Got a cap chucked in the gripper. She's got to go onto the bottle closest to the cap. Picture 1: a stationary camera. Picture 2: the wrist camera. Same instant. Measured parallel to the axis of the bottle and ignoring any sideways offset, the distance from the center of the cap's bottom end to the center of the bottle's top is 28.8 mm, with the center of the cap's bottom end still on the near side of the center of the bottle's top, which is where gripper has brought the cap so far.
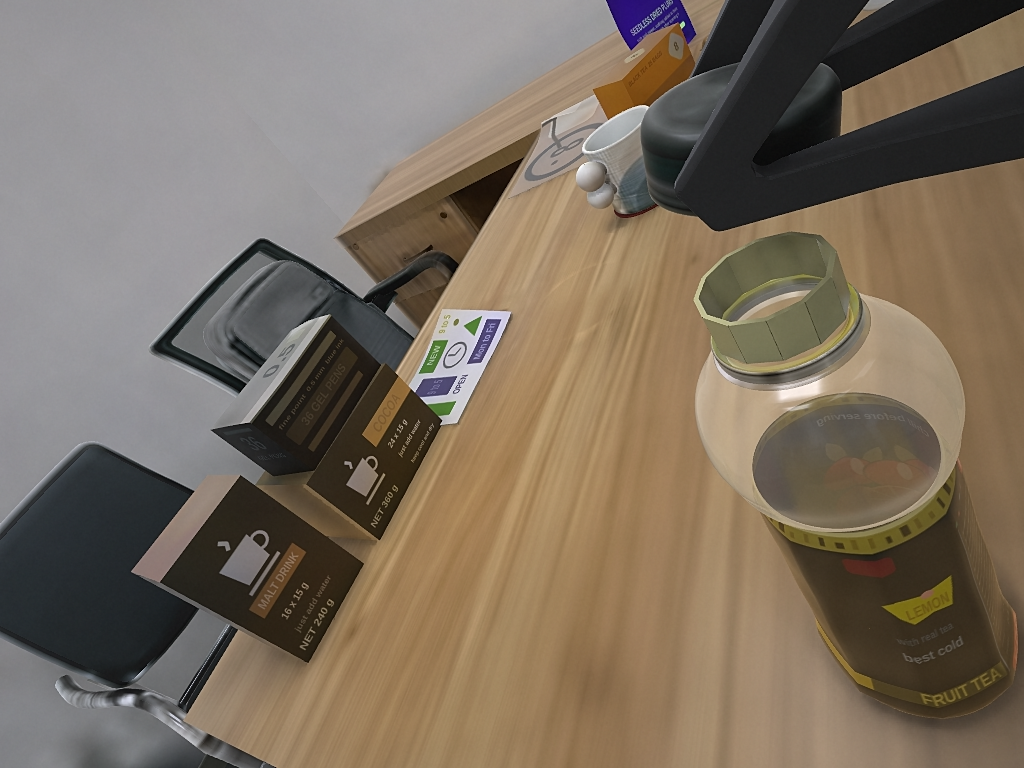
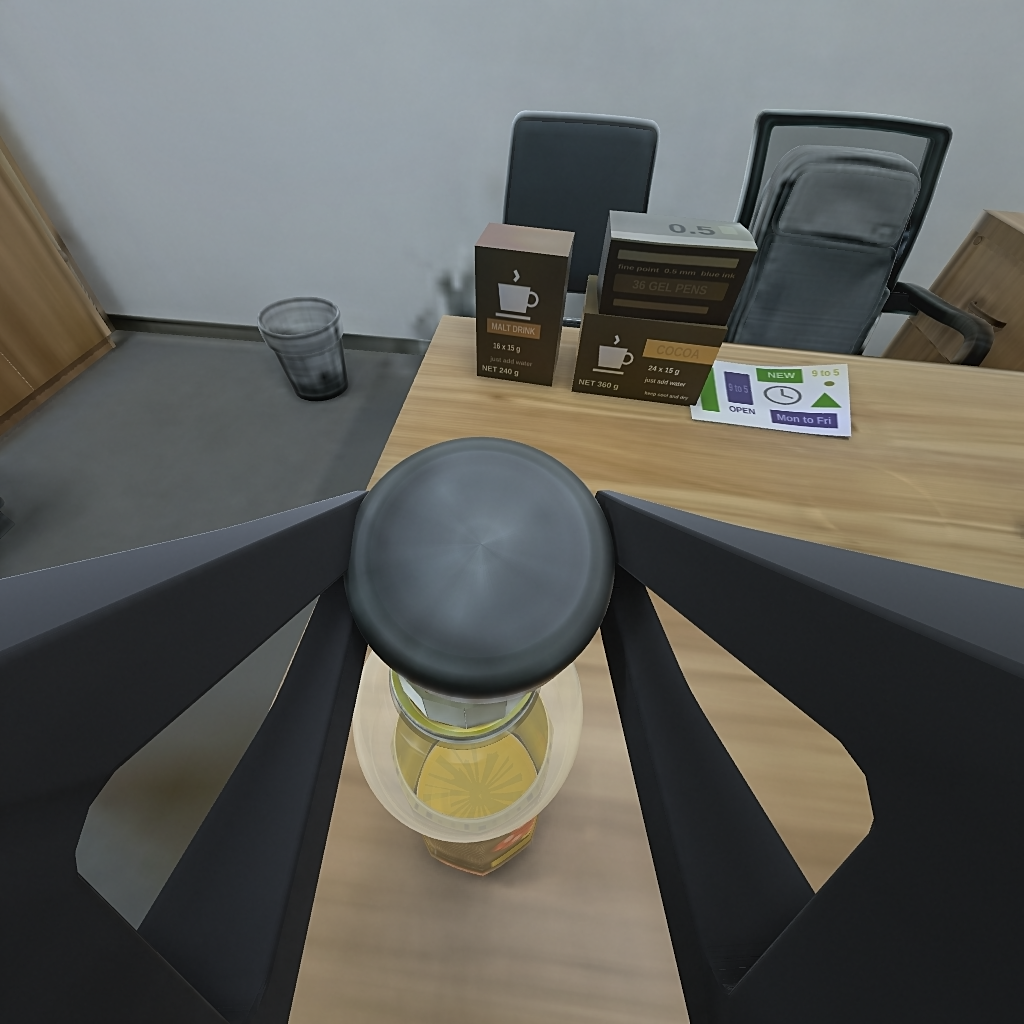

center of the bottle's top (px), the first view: x=760, y=276
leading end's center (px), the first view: x=738, y=170
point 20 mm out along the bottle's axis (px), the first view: x=734, y=215
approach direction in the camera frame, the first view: [0.55, 0.65, 0.52]
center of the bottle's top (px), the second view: x=467, y=629
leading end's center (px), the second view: x=482, y=579
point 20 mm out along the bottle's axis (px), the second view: x=464, y=585
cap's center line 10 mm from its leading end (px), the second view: x=481, y=561
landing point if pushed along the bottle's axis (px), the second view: x=483, y=646
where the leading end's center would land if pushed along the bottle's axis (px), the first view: x=775, y=263
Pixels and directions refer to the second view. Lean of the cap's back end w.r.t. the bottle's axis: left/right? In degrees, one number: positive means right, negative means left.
-1
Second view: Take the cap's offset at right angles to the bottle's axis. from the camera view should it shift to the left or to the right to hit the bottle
to the left
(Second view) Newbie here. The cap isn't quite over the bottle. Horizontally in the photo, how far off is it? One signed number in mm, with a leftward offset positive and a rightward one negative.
-3 mm
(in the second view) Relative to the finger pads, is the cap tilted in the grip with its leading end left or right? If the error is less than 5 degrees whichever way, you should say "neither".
neither
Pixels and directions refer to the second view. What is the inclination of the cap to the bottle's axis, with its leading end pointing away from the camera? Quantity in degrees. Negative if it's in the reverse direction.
16
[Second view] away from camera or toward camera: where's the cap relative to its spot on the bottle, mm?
toward camera, 4 mm
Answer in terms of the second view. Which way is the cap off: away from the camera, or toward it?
toward
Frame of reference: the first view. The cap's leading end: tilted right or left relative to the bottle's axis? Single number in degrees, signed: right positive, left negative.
-16
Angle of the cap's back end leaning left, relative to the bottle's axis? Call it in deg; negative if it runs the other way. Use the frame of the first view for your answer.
-16
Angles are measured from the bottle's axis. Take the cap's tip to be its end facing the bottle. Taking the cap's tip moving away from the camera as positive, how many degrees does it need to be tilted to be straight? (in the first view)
-2°
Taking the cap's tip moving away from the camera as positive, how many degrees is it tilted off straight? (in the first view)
2°
